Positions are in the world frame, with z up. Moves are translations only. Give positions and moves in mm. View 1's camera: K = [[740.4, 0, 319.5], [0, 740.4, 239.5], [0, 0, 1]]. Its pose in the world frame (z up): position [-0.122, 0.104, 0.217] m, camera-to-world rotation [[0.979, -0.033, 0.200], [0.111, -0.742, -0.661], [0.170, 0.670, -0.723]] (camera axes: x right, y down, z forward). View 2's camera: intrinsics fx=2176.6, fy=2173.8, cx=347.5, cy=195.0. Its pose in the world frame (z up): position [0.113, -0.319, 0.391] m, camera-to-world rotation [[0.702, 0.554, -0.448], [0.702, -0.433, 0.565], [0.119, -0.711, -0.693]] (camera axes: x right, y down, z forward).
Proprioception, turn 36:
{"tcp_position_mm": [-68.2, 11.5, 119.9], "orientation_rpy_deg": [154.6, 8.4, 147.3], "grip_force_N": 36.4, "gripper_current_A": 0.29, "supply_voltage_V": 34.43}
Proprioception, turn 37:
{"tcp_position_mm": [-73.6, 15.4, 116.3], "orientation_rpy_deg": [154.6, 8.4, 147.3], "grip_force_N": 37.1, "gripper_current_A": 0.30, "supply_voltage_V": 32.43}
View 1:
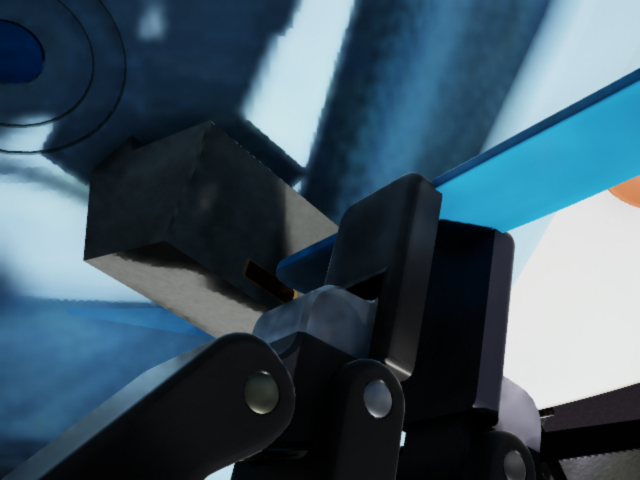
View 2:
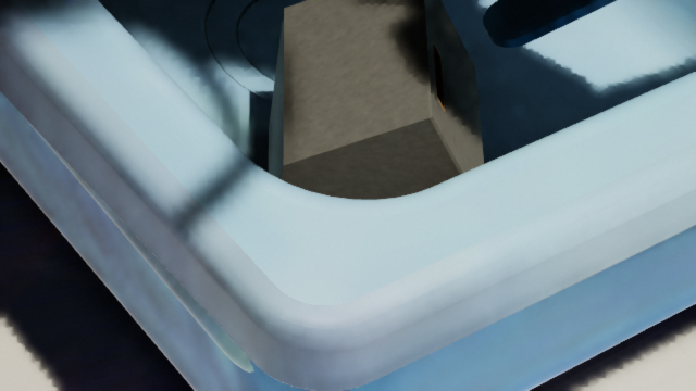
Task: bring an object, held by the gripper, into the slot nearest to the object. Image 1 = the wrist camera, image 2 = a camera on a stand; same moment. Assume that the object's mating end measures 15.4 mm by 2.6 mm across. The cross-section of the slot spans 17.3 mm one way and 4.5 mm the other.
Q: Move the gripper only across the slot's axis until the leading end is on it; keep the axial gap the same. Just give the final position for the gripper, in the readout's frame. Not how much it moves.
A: [-69.5, 14.1, 113.0]

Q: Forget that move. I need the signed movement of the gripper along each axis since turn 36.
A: [-5.4, 3.9, -3.6]

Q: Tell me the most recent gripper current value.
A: 0.30 A

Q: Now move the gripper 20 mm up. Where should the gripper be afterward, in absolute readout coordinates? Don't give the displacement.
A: [-73.6, 15.4, 136.3]
